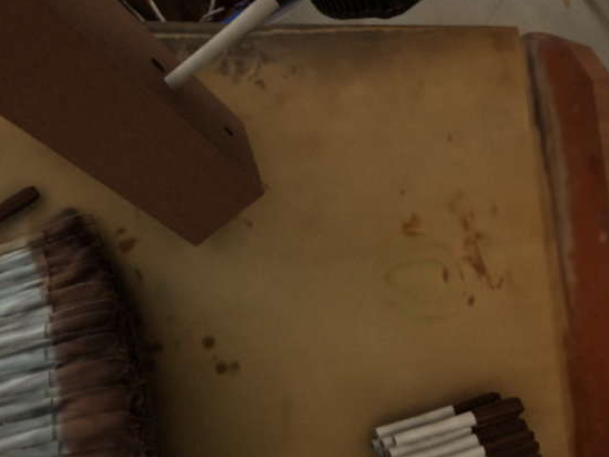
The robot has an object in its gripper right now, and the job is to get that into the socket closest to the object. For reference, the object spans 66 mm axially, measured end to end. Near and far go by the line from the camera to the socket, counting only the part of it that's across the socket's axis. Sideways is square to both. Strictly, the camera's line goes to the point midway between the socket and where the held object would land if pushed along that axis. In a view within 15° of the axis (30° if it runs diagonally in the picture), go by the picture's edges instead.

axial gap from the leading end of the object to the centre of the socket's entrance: 0.001 m
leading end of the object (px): (169, 84)
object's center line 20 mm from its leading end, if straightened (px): (217, 39)
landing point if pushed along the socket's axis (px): (166, 86)
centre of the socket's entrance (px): (158, 65)
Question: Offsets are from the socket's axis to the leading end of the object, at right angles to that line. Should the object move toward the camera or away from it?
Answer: away
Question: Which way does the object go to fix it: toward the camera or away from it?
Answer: Away from the camera, 10 mm.
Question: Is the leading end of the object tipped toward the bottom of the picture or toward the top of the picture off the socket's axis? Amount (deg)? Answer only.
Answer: 3 deg up
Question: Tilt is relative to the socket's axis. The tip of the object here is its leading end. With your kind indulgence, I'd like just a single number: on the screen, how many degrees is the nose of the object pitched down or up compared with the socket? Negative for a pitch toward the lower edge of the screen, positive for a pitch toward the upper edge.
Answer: +3°
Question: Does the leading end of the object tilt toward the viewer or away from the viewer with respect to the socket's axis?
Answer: toward
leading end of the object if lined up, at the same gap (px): (160, 63)
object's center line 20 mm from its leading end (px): (220, 42)
